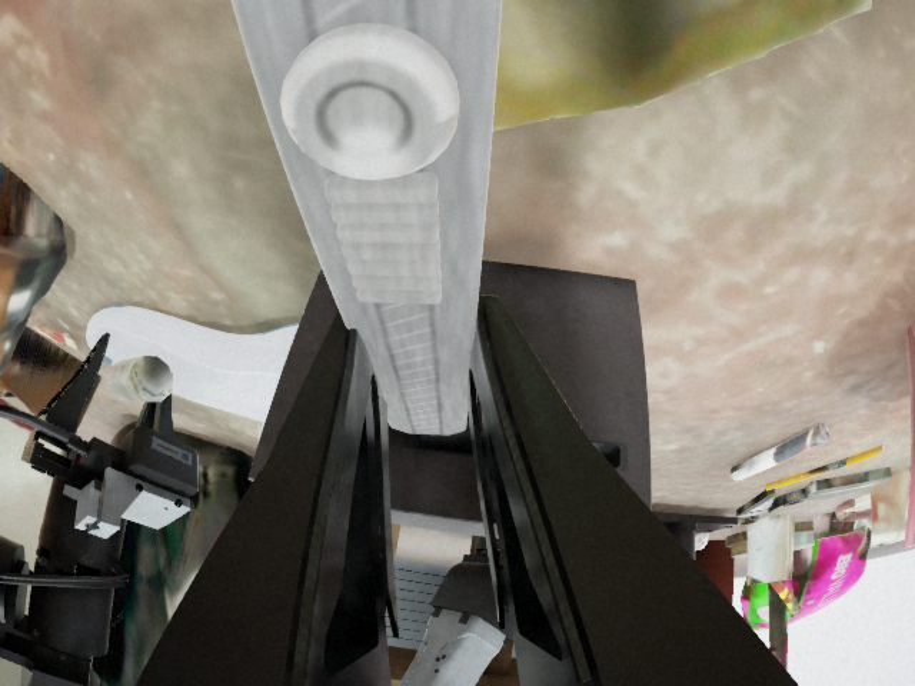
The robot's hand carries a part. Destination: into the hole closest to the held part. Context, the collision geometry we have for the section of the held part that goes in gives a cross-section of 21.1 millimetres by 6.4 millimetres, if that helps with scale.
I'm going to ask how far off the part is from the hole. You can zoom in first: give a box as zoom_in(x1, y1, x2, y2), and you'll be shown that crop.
zoom_in(300, 200, 610, 510)
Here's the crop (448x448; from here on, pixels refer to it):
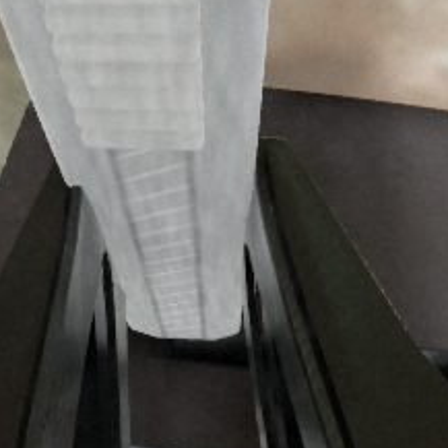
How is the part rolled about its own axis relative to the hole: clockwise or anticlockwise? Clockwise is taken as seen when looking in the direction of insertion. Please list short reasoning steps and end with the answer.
Across its leading end, its midline runs from x=149, y=323 to x=223, y=326
Matched to the hole, that would run from x=149, y=319 to x=222, y=330
So it's rolled about 6° anticlockwise
Answer: anticlockwise
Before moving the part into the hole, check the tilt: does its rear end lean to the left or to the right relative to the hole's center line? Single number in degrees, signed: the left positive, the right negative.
0
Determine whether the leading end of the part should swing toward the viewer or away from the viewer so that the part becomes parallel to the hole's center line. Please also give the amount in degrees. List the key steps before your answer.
Leading end at x=186, y=325
50 mm back along its center line: x=168, y=207
If it were straight, that would be at x=162, y=184
The difference has a component of 22.5 px toward the viewer
At about 6.67 px/mm, that's 22.5 / 6.67 = 3.4 mm
Its rear end leans asin(3.4 / 50) = 4° that way, so its leading end points away from the viewer
Answer: 4° toward
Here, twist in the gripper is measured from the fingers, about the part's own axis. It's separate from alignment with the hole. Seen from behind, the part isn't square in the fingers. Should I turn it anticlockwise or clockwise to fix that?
anticlockwise
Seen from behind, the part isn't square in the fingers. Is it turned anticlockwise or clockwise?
clockwise
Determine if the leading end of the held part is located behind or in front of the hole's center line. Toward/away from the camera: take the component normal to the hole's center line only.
behind
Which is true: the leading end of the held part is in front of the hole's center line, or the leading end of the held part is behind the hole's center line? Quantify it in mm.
4.1 mm behind
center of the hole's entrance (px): x=216, y=345
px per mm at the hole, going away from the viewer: 4.7
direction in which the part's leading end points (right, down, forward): [-0.01, 0.47, 0.89]
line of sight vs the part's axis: 17°
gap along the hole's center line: 2.5 mm
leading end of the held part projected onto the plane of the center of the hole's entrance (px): x=186, y=329
